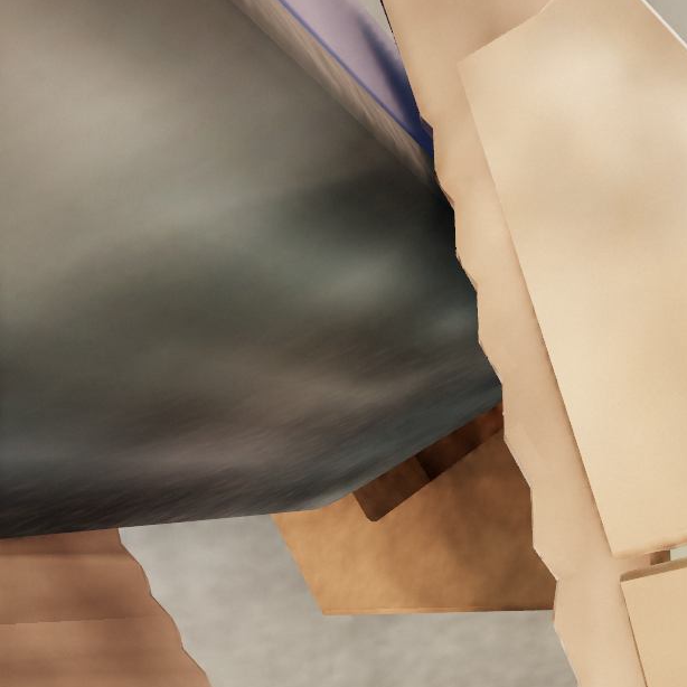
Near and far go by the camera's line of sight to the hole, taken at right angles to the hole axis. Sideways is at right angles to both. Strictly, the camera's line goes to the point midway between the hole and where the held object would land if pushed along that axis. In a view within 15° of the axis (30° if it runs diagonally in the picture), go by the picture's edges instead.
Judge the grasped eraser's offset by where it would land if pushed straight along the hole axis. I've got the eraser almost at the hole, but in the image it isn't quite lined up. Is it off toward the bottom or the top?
bottom
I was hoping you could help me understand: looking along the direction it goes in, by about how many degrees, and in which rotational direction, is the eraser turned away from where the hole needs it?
6° clockwise
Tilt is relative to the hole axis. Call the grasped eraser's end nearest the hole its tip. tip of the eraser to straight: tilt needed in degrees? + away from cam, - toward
-3°
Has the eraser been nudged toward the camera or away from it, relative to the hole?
Away from it
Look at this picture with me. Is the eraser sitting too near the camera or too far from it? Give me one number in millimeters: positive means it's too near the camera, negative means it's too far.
-2 mm
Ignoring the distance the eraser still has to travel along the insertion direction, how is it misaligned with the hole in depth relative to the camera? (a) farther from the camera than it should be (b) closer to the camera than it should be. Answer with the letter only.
a
